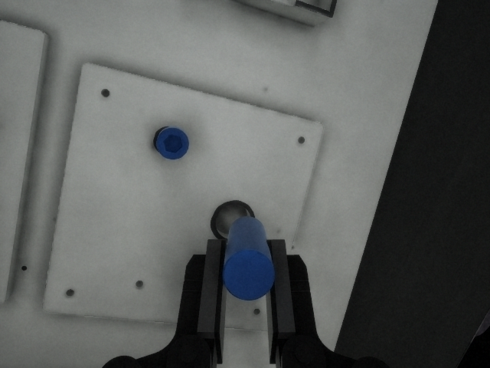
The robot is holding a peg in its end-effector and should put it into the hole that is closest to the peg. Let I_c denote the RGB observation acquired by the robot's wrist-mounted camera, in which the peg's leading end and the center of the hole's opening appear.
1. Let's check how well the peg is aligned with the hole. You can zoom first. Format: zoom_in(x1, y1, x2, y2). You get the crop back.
zoom_in(170, 140, 340, 310)
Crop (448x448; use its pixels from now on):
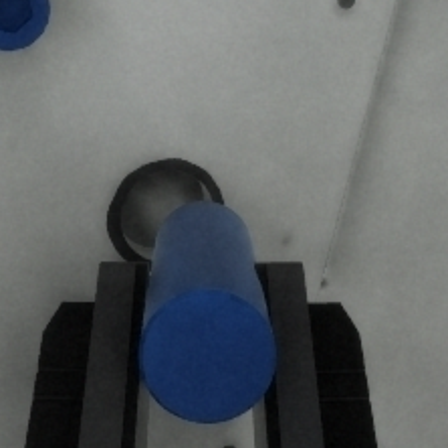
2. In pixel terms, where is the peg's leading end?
(203, 247)
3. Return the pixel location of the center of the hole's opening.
(167, 216)
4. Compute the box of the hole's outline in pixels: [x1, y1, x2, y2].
[121, 169, 214, 262]
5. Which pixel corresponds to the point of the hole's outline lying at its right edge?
(214, 212)
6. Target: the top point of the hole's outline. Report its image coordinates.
(167, 169)
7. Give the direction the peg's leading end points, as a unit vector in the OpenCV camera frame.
[0.00, -0.12, 0.99]
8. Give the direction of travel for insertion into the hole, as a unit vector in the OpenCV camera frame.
[-0.24, -0.20, 0.95]
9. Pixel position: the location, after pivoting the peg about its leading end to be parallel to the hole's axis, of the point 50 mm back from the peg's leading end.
(306, 386)
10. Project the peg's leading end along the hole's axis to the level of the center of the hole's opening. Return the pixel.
(178, 214)
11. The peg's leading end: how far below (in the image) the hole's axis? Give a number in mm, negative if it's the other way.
0
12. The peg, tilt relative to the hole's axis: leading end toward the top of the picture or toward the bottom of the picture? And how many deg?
Down, 5°
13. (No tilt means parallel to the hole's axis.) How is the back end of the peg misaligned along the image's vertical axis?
Tilted up
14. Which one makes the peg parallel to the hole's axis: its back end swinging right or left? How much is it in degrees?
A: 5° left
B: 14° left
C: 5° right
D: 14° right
D
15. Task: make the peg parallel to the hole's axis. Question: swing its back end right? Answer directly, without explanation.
Yes
